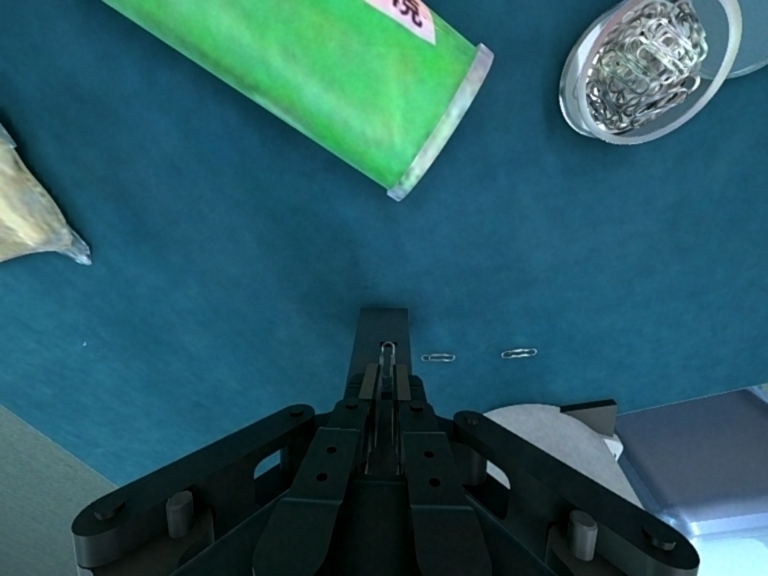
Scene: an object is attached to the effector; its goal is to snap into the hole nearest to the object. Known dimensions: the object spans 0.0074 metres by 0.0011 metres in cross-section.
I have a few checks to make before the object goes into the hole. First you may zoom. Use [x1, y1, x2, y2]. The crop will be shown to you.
[330, 330, 430, 430]
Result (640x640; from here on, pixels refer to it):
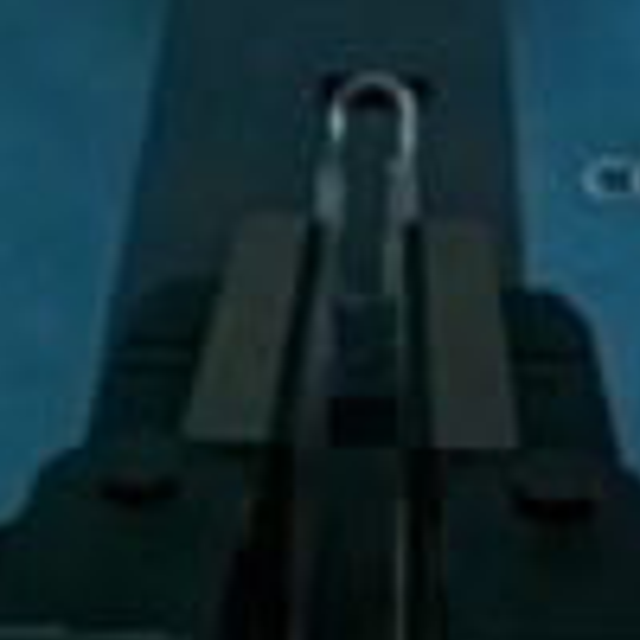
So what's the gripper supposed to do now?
Swing the object's rear end 6° nearer to the camera, pivoting on its leading end. Turn it 5° clockwise, as seen from its rear end. Shift the object 1.6 mm nearer to the camera. Then push it straight in.
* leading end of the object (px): (363, 369)
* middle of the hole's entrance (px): (362, 420)
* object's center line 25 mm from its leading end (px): (367, 110)
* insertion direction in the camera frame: [0.00, 0.88, 0.48]
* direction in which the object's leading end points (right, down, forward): [-0.01, 0.92, 0.39]
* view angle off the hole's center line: 42°
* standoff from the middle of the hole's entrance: 4.1 mm
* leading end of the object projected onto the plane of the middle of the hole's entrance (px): (363, 405)
